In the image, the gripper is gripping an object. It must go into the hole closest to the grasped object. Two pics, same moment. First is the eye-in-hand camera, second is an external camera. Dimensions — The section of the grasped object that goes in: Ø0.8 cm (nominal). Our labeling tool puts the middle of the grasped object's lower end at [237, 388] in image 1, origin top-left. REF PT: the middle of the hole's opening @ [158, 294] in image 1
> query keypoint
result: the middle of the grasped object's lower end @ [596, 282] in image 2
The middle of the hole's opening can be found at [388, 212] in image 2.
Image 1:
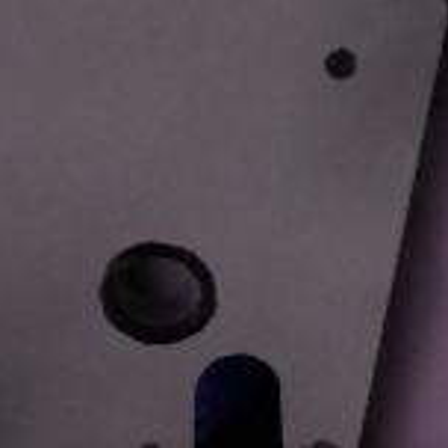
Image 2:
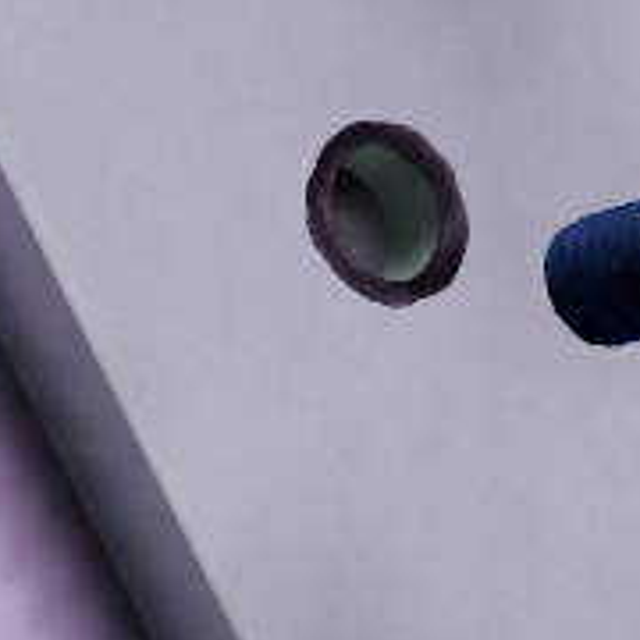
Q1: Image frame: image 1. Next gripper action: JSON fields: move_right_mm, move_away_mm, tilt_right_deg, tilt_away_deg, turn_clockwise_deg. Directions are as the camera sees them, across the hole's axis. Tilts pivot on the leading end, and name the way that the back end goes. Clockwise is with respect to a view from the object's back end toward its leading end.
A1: {"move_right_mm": -8.1, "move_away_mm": 5.7, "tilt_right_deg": 1, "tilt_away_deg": 0, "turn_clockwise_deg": 0}
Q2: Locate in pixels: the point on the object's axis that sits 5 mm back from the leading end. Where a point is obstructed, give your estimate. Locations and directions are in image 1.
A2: [238, 422]
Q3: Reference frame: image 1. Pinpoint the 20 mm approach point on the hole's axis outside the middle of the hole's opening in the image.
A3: [152, 410]
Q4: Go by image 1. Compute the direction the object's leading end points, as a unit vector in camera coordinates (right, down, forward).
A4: [0.01, -0.27, 0.96]
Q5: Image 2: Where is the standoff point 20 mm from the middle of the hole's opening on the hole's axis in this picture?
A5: [582, 150]
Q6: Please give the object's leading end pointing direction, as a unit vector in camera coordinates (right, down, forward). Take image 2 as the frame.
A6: [-0.74, 0.15, 0.65]
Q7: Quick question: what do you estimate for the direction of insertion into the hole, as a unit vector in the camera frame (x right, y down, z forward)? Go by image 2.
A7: [-0.73, 0.15, 0.66]
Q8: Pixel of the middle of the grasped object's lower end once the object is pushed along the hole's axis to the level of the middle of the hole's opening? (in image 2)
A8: [355, 351]
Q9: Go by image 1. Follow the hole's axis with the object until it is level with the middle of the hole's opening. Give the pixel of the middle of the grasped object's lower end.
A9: [234, 247]
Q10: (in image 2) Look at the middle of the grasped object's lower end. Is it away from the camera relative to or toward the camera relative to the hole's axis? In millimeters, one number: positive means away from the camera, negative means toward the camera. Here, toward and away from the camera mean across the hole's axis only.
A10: -6.0
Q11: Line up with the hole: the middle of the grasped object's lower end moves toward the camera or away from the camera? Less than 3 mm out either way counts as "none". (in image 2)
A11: Away
